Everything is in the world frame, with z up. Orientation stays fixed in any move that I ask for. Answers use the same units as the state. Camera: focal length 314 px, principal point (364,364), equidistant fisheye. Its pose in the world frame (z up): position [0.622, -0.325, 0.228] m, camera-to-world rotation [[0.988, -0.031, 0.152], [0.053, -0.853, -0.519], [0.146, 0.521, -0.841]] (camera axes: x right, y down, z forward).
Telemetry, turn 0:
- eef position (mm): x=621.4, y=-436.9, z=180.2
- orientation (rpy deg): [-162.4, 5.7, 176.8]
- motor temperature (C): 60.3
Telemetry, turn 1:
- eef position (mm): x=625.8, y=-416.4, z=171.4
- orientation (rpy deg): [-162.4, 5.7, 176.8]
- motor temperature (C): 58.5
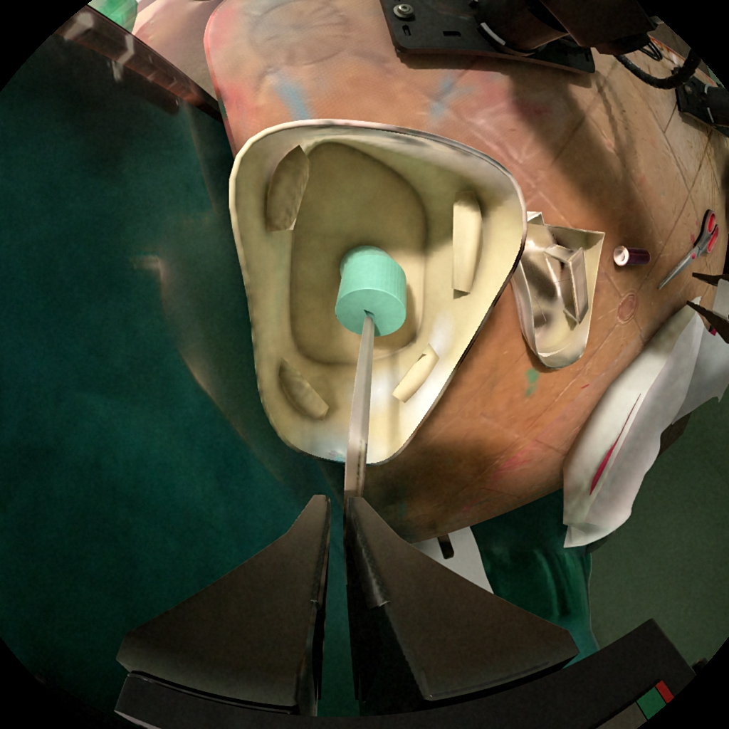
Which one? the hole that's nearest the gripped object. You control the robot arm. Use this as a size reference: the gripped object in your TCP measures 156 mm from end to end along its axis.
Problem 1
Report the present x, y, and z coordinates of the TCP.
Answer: x=625.8, y=-416.4, z=171.4
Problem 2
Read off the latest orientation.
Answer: [-162.4, 5.7, 176.8]
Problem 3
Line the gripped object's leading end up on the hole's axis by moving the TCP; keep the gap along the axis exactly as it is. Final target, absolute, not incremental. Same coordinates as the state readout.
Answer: x=625.6, y=-414.7, z=172.2
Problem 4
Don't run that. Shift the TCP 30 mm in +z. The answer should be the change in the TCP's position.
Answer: x=0.0, y=0.0, z=30.0
